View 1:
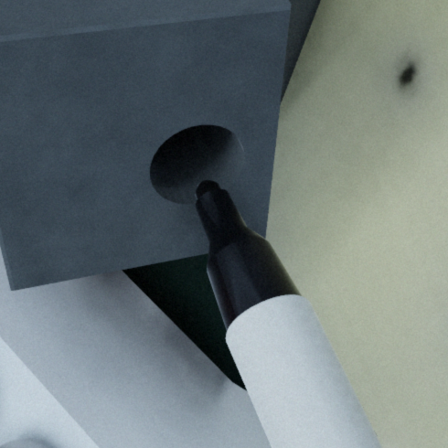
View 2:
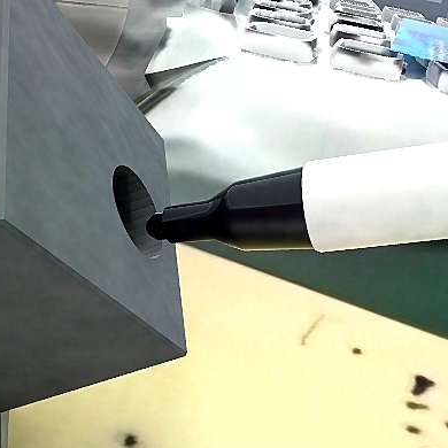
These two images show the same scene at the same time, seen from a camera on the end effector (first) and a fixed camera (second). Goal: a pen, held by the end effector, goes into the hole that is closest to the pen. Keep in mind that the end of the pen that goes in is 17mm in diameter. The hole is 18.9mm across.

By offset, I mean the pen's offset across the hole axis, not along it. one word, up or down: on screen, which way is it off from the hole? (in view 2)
down
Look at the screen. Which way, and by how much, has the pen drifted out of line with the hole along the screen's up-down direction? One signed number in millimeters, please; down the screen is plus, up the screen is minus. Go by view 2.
+3 mm
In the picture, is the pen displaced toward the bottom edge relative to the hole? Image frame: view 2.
Yes
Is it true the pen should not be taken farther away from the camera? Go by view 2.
No
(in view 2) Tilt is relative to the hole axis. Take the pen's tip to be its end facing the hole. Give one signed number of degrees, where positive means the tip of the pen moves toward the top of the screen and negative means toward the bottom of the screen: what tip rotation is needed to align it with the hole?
-10
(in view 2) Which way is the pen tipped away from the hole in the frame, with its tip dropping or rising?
rising
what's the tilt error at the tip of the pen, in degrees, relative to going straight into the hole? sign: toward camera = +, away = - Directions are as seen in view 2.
-3°
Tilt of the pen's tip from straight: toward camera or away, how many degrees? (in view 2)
Away, 3°
